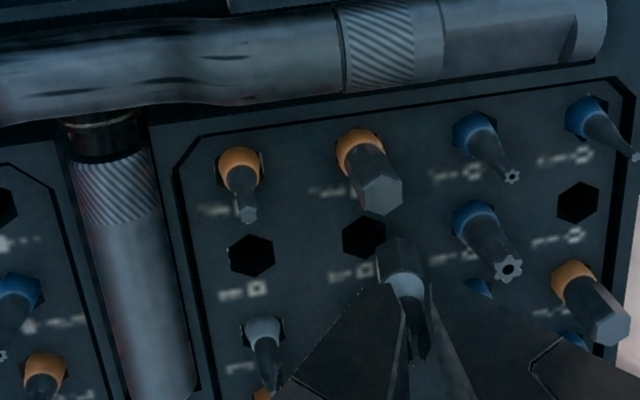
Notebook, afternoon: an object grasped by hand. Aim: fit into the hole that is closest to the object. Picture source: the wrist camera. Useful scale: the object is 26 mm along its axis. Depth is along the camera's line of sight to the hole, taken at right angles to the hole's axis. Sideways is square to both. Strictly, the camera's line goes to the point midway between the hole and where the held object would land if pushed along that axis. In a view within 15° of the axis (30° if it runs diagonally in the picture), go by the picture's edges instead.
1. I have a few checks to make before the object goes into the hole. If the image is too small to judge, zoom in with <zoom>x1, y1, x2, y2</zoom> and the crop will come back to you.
<zoom>300, 160, 530, 390</zoom>
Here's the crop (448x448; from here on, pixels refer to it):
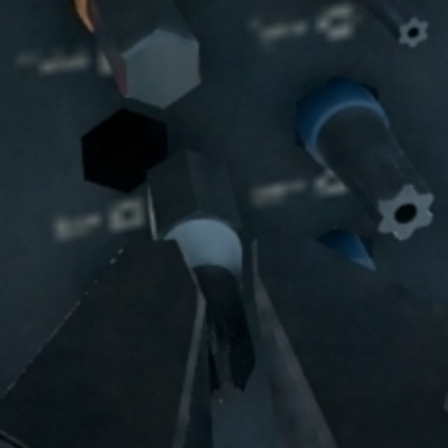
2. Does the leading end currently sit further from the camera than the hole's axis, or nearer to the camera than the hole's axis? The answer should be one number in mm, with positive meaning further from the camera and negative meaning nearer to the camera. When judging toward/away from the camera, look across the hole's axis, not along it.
3.4
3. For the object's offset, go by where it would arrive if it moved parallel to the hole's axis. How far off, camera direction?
3.4 mm too far from the camera.
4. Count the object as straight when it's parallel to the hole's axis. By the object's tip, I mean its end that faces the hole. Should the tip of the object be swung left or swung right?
It should be swung left.
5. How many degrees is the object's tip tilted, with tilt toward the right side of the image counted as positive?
8°
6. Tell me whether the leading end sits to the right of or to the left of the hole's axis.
right
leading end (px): (186, 183)
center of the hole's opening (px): (125, 151)
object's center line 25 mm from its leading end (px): (226, 388)
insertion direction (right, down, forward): [-0.17, -0.46, 0.87]
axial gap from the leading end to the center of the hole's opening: 2.7 mm
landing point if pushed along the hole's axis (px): (178, 165)
